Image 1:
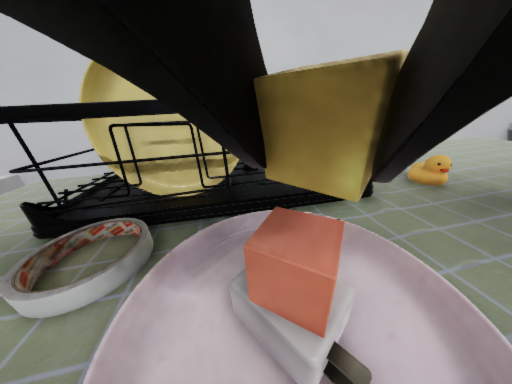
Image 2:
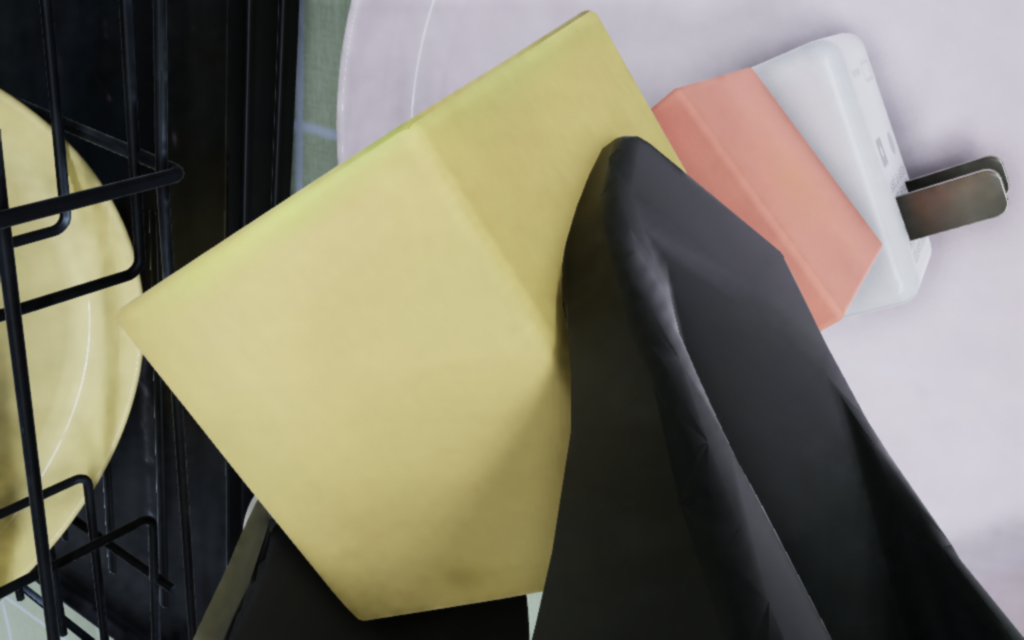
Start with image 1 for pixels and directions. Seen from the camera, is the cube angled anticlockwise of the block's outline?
No

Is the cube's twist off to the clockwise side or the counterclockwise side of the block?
clockwise

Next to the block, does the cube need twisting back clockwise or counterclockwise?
counterclockwise

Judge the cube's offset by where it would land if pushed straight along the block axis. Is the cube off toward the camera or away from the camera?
away from the camera

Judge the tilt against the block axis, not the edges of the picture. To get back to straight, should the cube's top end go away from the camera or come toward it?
Away

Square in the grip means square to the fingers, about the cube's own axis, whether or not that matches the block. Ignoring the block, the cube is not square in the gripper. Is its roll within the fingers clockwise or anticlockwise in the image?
Clockwise

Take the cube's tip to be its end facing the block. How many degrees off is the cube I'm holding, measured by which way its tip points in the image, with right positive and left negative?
3°

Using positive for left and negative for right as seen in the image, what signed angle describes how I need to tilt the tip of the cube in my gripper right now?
3°

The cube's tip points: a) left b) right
b

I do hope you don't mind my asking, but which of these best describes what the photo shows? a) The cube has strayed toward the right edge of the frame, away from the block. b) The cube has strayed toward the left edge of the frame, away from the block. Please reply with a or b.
a

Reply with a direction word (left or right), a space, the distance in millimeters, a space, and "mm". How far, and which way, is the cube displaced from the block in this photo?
right 7.9 mm
